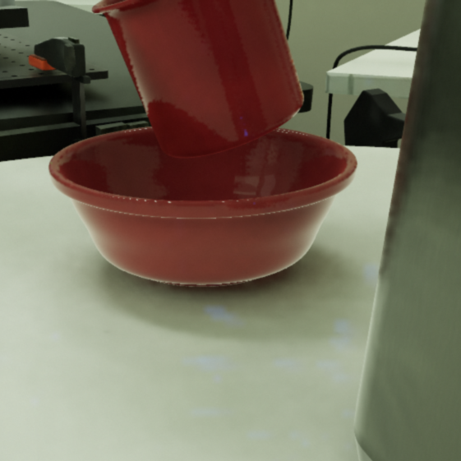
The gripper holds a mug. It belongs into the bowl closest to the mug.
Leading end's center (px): [233, 126]
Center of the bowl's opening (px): [202, 155]
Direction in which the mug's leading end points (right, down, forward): [0.34, 0.84, 0.42]
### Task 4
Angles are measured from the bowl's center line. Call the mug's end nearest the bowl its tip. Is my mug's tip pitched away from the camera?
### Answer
Yes.
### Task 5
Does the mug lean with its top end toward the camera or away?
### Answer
toward
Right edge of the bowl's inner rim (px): [347, 154]
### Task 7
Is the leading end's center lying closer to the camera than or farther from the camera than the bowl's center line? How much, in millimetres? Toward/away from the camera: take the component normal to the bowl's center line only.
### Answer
Farther, 1 mm
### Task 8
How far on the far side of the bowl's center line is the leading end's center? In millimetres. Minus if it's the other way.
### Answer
1
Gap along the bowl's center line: 15 mm
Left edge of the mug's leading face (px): [165, 150]
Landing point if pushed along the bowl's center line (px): [233, 154]
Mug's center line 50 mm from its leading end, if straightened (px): [233, 28]
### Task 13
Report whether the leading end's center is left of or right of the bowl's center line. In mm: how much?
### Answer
Right, 16 mm
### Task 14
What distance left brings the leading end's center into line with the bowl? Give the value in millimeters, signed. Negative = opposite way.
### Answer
16
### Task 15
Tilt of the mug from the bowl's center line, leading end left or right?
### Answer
Right
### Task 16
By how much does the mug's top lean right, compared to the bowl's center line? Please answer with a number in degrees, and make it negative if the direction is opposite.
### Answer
-19
